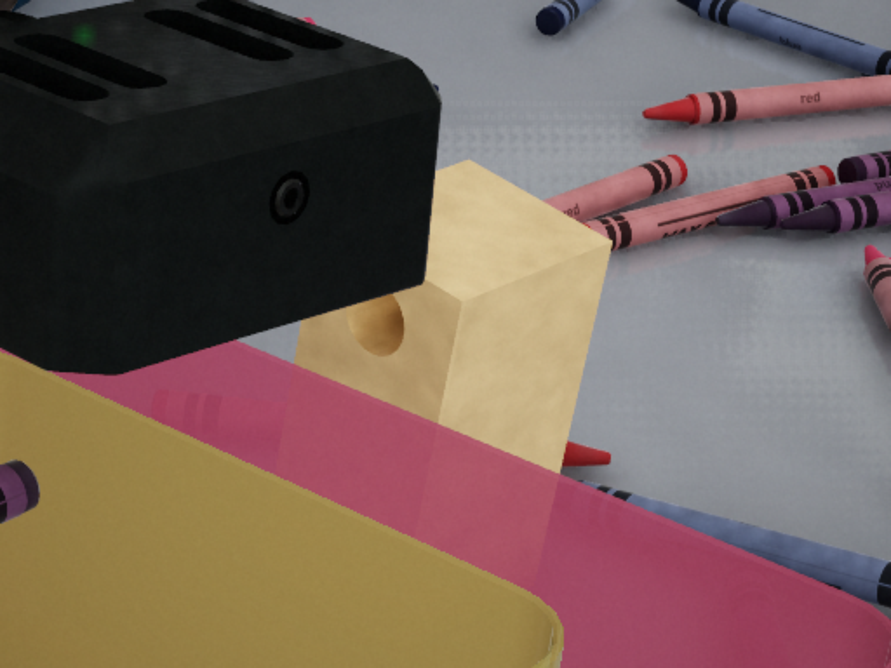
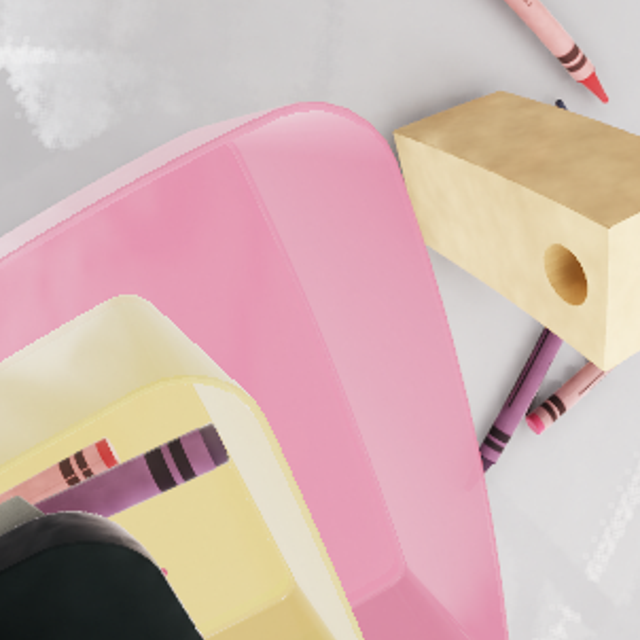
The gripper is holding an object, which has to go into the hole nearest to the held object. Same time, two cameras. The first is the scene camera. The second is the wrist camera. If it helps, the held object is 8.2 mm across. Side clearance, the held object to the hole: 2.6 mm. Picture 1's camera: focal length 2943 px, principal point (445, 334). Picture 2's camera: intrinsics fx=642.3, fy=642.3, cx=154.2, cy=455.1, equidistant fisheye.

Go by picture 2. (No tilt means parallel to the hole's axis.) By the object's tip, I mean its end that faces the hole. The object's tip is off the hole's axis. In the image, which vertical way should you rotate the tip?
Up
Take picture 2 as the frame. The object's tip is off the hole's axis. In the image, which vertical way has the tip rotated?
Down
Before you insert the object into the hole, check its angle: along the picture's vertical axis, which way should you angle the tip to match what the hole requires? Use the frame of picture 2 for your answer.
Up
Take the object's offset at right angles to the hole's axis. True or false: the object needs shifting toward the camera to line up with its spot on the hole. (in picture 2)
True
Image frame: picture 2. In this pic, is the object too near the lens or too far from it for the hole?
Too far
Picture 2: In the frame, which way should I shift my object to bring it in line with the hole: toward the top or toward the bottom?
bottom
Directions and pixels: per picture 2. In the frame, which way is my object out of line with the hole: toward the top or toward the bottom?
top
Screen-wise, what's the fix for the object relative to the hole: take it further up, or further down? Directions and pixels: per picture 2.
Take it further down on the screen.
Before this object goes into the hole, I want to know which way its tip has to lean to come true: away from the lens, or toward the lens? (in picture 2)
Away from the lens
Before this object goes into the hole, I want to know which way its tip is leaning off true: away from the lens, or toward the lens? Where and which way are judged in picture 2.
Toward the lens
